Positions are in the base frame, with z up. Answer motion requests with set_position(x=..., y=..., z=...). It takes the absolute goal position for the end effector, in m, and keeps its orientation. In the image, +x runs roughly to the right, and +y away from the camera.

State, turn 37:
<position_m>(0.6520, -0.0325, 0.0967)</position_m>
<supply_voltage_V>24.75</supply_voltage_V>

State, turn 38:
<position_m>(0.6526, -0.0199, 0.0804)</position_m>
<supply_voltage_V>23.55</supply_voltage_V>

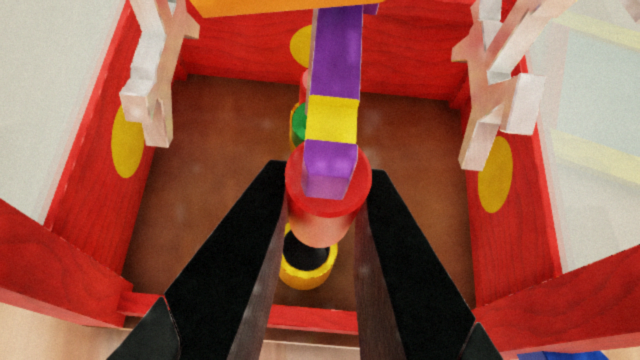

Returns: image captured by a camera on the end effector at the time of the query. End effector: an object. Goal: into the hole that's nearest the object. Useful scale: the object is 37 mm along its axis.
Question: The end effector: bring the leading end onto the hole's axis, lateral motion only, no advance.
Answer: set_position(x=0.6511, y=-0.0154, z=0.0804)
